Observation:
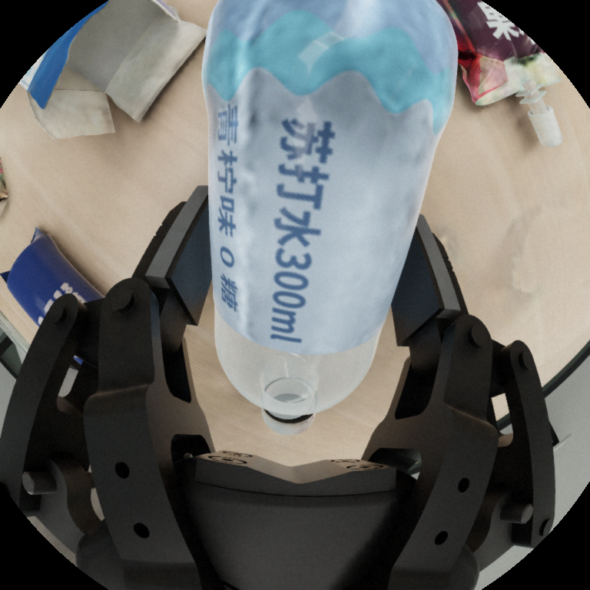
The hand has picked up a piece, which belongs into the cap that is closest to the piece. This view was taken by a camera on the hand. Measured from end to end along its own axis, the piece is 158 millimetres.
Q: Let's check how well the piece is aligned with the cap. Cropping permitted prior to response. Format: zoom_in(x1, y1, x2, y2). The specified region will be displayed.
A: zoom_in(140, 210, 420, 490)
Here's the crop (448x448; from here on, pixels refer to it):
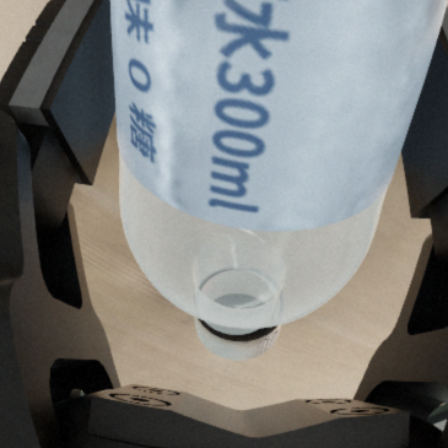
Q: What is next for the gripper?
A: Tilt the piece's tail end 2° left and 3° farther from the camera, pivoting on its leading end. Shift the piece 1.5 mm right and 1.9 mm farther from the camera. Then guide it straight in.
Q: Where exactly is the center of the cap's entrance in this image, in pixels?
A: (239, 301)
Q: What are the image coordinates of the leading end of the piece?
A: (235, 300)
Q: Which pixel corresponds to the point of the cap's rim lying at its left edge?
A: (198, 298)
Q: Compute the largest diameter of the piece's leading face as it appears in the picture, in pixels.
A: 78 px
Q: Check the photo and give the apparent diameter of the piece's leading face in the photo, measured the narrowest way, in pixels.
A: 66 px
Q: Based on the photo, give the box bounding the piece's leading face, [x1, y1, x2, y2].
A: [195, 269, 274, 334]
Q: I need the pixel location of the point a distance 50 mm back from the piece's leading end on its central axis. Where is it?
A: (250, 191)
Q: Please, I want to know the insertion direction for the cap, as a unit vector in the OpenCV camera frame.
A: [-0.06, 0.84, 0.54]
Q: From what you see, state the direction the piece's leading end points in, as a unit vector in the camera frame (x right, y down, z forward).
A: [-0.09, 0.81, 0.58]
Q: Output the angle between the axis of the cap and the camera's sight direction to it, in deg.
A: 33°
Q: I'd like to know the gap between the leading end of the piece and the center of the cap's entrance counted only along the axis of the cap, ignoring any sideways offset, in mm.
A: 3.3 mm
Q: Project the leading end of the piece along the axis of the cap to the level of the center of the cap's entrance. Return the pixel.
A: (234, 305)
